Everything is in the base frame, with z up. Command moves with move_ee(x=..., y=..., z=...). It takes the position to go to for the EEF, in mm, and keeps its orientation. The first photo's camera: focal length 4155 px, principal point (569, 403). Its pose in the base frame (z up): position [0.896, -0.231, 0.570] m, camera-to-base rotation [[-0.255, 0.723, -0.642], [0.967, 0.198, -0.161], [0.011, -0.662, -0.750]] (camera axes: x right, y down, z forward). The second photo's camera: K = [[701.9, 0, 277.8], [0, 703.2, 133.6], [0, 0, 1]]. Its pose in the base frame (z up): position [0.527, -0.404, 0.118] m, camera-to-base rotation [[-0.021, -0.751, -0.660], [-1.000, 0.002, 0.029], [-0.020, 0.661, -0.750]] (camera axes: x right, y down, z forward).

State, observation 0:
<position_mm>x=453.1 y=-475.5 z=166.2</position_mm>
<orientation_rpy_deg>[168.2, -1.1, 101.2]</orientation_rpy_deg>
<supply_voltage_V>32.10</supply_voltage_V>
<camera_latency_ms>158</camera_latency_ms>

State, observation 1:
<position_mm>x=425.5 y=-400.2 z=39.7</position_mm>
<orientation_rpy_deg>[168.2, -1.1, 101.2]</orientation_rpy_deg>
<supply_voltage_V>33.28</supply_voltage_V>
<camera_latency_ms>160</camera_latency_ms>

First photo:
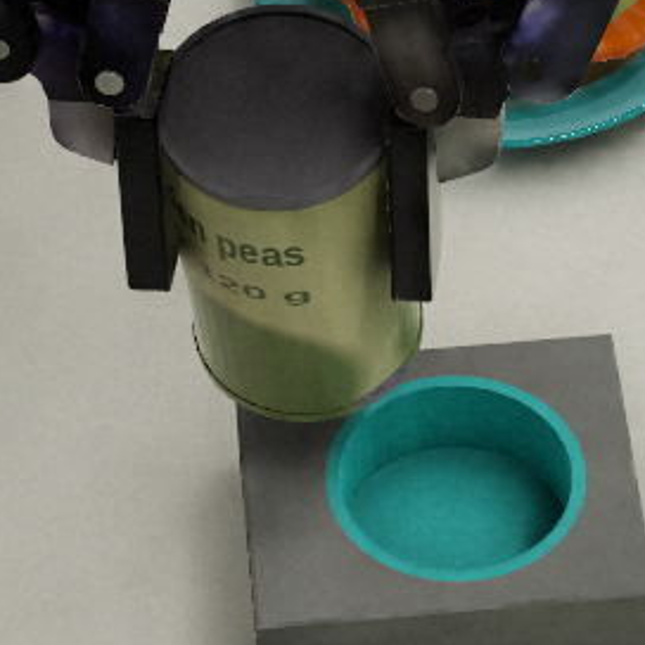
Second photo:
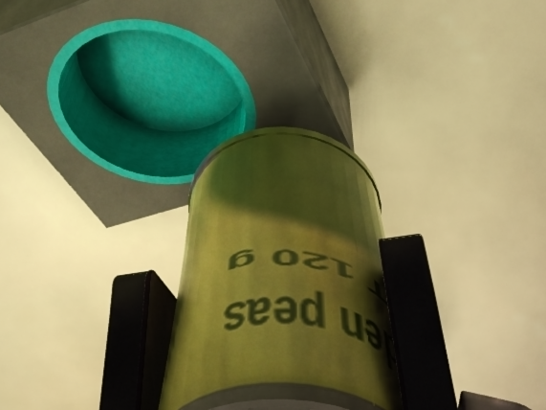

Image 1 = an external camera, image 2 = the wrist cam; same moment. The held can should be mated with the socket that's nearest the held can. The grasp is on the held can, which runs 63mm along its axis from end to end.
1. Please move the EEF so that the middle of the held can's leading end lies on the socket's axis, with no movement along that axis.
move_ee(x=437.2, y=-369.5, z=39.7)

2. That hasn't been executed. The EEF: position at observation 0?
x=453.1 y=-475.5 z=166.2
